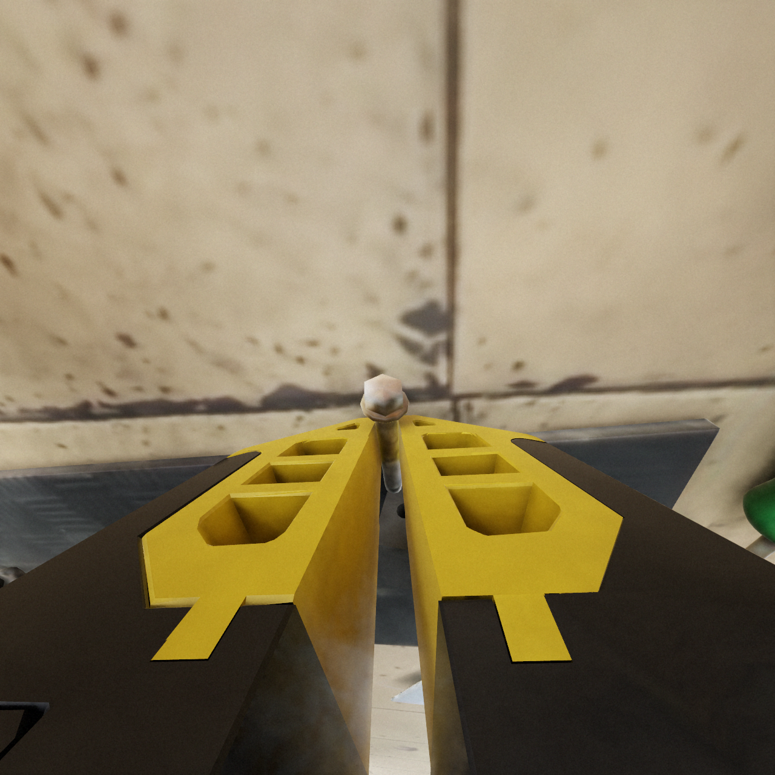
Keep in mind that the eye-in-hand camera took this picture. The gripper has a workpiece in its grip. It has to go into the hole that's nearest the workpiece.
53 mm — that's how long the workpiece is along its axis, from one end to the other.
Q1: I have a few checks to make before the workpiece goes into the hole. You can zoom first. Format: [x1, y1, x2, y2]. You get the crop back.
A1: [340, 380, 500, 540]
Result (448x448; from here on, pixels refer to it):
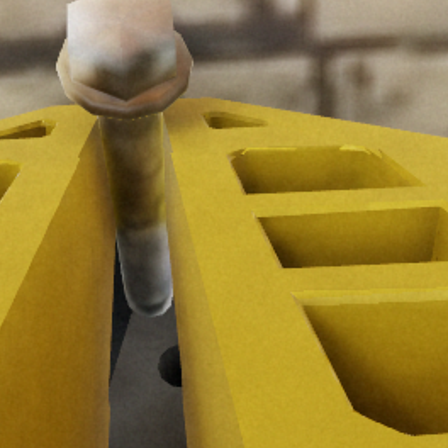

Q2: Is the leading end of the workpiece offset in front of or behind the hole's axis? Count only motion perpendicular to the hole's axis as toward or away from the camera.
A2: behind

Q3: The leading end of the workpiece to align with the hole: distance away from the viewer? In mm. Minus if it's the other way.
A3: -3.0

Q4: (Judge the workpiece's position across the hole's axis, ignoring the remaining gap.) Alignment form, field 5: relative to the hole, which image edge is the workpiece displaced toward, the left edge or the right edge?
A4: Left edge

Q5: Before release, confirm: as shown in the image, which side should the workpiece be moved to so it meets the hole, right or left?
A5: Right

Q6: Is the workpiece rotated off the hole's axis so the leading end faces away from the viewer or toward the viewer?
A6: away

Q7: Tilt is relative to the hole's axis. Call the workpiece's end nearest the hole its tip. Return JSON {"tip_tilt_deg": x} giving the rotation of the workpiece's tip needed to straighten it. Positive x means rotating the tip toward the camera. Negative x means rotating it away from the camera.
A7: {"tip_tilt_deg": 16}

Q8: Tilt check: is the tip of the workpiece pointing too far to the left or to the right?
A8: left
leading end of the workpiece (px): (149, 295)
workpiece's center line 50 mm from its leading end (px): (122, 45)
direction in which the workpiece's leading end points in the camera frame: [0.06, 0.68, 0.73]
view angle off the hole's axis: 35°
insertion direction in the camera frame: [0.17, 0.84, 0.52]
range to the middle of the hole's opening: 11.6 cm
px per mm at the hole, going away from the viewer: 6.7
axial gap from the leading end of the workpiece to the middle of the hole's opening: 11.7 mm
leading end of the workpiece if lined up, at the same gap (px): (170, 309)
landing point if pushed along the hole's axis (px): (162, 350)
